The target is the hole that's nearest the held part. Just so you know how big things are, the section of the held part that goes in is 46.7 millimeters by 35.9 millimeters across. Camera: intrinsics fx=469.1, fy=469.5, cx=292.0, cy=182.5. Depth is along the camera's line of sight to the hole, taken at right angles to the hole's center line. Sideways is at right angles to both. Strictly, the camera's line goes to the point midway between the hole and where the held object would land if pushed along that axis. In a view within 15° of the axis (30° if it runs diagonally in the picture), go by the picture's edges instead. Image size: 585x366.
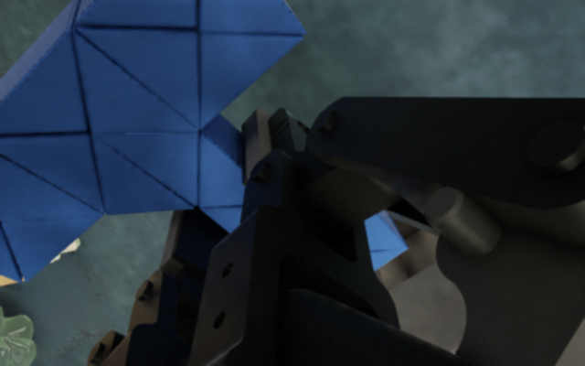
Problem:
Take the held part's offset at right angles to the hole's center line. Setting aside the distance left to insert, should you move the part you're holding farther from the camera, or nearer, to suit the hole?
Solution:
Farther
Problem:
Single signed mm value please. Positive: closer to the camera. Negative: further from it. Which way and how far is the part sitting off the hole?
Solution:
15
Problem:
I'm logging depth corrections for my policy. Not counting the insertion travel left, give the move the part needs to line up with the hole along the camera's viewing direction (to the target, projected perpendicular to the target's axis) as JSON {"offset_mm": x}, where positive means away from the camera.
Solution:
{"offset_mm": 15}
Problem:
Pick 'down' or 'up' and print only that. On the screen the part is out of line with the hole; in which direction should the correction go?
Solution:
up
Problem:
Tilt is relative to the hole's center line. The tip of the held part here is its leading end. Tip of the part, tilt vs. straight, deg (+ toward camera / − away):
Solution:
-9°
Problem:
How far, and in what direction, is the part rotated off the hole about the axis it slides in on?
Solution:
4 degrees counterclockwise
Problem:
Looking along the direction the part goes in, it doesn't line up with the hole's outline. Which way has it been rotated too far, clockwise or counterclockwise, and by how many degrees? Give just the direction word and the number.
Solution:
counterclockwise 4
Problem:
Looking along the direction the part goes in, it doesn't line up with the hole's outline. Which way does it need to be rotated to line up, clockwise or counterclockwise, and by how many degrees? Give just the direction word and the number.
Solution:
clockwise 4
